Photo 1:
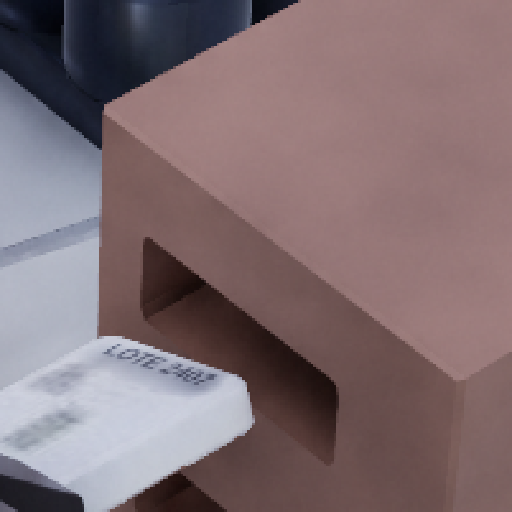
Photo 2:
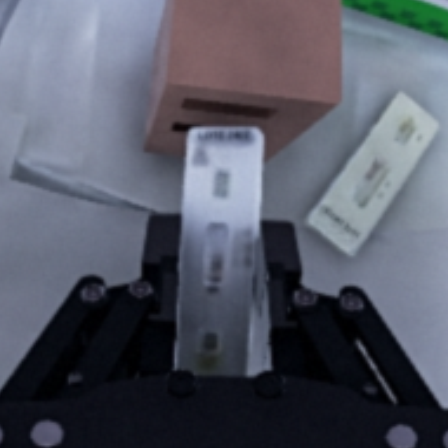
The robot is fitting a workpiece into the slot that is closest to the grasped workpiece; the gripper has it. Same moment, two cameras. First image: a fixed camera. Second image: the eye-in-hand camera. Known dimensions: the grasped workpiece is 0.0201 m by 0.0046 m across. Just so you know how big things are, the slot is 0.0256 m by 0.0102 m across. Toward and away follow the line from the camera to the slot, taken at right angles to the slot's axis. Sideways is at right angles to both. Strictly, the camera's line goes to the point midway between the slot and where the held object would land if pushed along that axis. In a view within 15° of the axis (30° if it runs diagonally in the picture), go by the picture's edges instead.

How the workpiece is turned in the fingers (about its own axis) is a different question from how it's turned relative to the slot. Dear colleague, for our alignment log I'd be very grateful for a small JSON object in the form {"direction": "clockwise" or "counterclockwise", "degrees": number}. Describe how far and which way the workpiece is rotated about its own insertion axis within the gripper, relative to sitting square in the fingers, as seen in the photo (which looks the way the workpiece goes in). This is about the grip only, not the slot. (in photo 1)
{"direction": "counterclockwise", "degrees": 15}
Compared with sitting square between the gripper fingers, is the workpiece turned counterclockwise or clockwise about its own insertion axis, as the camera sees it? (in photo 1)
Counterclockwise
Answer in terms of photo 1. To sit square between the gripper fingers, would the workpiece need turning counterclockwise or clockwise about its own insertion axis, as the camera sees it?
Clockwise
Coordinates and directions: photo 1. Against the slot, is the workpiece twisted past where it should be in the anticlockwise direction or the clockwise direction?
anticlockwise
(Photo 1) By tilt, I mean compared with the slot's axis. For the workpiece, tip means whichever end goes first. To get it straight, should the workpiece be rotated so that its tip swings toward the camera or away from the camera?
Toward the camera
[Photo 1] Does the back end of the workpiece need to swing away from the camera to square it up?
Yes
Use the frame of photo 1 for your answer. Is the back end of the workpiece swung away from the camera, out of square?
No
